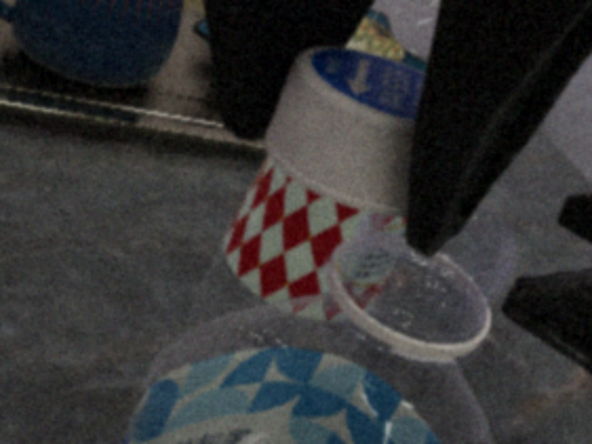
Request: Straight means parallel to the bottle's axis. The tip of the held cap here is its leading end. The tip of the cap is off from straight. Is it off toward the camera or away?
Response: toward
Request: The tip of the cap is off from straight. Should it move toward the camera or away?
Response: away
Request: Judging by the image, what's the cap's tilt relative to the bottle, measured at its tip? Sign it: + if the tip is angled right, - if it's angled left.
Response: 5°
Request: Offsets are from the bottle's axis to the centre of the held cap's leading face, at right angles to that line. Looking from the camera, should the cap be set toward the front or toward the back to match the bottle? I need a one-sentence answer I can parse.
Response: It should be set toward the back.
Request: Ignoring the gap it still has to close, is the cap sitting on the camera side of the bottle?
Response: Yes
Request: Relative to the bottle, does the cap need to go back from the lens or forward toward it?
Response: Back from the lens, 2.5 mm.
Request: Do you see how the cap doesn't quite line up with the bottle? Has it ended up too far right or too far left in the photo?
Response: It's ended up too far left.
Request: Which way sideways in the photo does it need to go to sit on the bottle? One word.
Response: right
